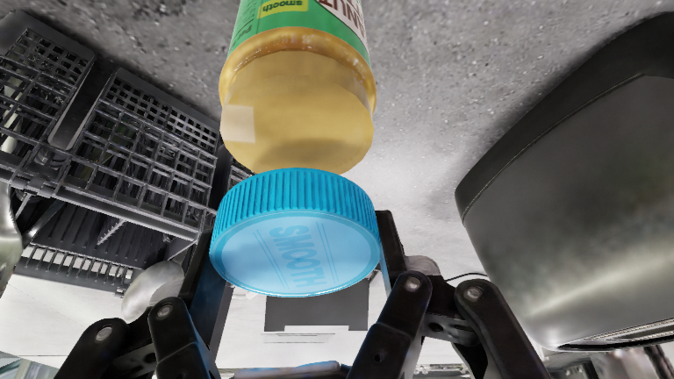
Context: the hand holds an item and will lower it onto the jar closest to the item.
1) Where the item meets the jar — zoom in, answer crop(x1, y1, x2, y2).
crop(170, 0, 500, 330)
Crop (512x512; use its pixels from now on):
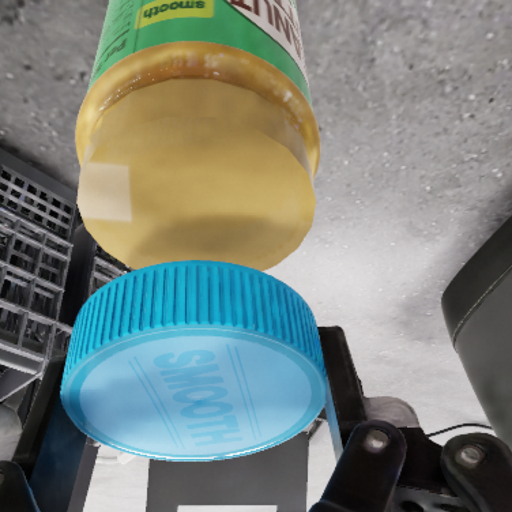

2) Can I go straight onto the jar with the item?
Not yet. Tilt the item's tail end 7° away from the viewer, pivoting on its leading end. Shift the item 28 mm toward the viewer. Then guide it straight on.
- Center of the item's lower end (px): (198, 344)
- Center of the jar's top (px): (199, 215)
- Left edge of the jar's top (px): (77, 209)
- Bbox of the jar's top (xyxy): [76, 115, 315, 284]
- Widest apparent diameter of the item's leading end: 244 px
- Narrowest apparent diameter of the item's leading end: 146 px
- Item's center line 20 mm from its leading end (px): (198, 404)
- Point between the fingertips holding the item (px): (201, 344)
